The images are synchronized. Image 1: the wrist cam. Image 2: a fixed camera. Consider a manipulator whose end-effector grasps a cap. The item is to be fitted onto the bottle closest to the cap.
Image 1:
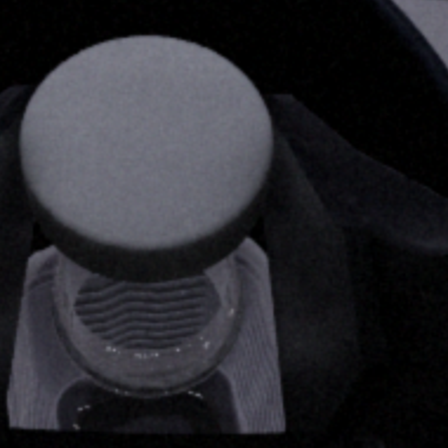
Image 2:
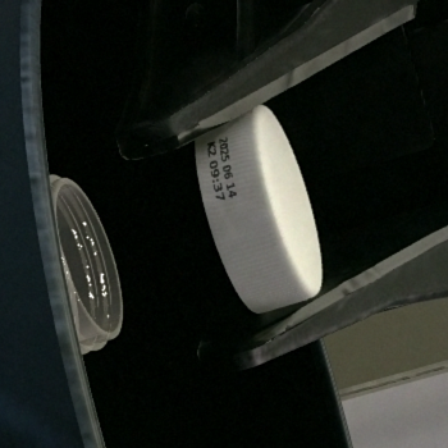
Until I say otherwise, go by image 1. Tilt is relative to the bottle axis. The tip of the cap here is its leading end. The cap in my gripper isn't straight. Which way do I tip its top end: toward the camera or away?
Toward the camera.
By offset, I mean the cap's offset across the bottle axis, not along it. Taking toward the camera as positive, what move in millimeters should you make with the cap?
5 mm
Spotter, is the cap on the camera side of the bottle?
No
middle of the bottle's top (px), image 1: [146, 273]
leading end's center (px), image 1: [147, 172]
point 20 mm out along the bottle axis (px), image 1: [144, 230]
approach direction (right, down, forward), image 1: [0.01, 0.62, 0.78]
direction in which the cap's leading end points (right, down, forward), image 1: [0.01, 0.64, 0.76]
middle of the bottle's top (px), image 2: [90, 258]
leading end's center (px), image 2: [231, 217]
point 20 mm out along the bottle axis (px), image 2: [179, 229]
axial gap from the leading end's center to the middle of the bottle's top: 32 mm
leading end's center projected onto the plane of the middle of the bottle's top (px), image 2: [84, 263]
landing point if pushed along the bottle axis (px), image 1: [149, 250]
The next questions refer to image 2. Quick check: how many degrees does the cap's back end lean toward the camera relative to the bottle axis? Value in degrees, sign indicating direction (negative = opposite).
2
